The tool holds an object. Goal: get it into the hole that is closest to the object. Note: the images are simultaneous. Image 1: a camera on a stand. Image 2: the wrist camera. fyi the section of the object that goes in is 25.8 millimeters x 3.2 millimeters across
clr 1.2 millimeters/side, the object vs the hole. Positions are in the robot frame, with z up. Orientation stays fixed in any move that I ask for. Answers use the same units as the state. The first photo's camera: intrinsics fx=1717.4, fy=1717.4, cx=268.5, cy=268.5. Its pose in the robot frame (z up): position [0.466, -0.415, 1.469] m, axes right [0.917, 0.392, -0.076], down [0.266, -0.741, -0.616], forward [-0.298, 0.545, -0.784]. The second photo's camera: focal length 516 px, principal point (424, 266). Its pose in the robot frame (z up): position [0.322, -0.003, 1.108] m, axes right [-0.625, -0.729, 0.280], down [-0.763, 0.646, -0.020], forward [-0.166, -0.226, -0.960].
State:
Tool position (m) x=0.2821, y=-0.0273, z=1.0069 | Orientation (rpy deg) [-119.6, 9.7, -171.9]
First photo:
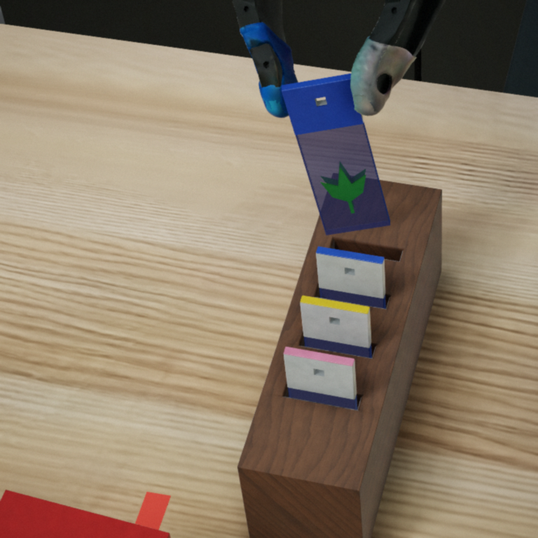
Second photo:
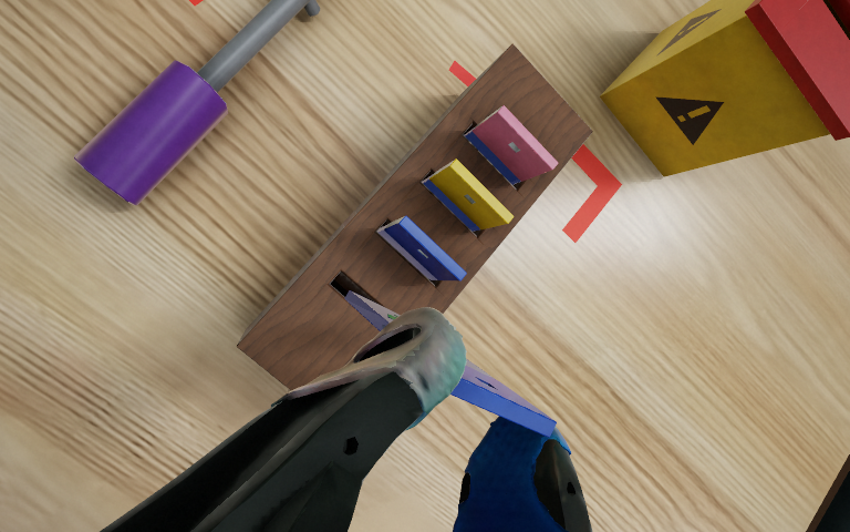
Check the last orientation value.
[-119.6, 9.7, -171.9]

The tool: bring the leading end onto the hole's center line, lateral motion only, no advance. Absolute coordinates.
x=0.2848, y=-0.0263, z=1.0069

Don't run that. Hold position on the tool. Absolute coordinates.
x=0.2821, y=-0.0273, z=1.0069
